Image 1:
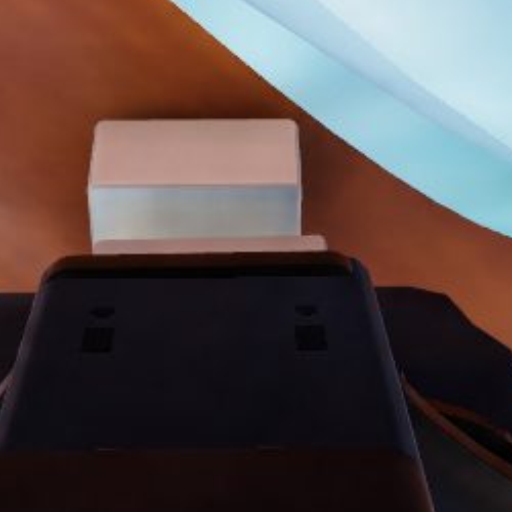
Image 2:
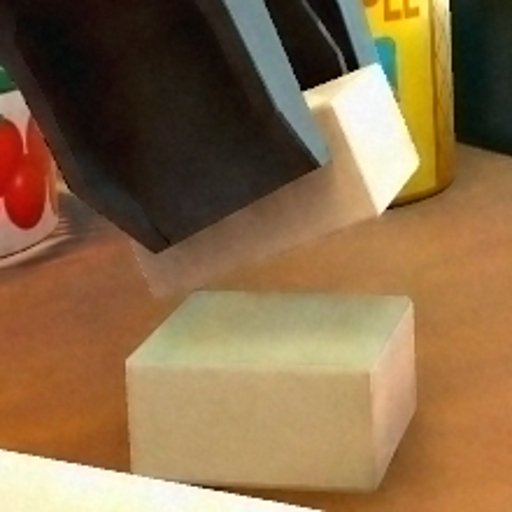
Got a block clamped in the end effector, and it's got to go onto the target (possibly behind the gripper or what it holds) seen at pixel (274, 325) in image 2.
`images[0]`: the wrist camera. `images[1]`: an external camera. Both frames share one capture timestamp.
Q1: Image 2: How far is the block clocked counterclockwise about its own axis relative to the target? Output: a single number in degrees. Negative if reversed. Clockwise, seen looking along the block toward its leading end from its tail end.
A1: +1
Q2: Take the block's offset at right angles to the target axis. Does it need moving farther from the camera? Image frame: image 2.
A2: No.
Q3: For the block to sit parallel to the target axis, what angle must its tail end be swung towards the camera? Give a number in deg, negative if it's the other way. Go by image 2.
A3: +6
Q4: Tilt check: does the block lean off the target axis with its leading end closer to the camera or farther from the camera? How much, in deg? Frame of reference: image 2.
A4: 6 degrees closer
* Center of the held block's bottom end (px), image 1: [212, 337]
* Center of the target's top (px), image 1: [196, 266]
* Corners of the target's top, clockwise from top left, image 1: [85, 184], [303, 184], [298, 340], [98, 341]
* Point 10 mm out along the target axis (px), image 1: [194, 316]
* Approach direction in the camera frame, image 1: [-0.01, -0.58, 0.81]
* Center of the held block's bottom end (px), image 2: [295, 231]
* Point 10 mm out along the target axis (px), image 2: [271, 246]
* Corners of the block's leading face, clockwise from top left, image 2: [153, 305], [222, 241], [423, 163], [380, 218]
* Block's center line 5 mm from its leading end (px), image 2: [279, 193]
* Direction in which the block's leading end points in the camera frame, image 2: [0.39, 0.92, 0.04]
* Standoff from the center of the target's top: 11.4 mm
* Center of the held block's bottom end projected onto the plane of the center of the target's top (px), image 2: [299, 320]
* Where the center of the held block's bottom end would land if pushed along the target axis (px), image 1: [213, 279]
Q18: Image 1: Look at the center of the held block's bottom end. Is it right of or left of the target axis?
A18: Right
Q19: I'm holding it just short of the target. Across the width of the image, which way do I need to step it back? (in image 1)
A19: To the left.
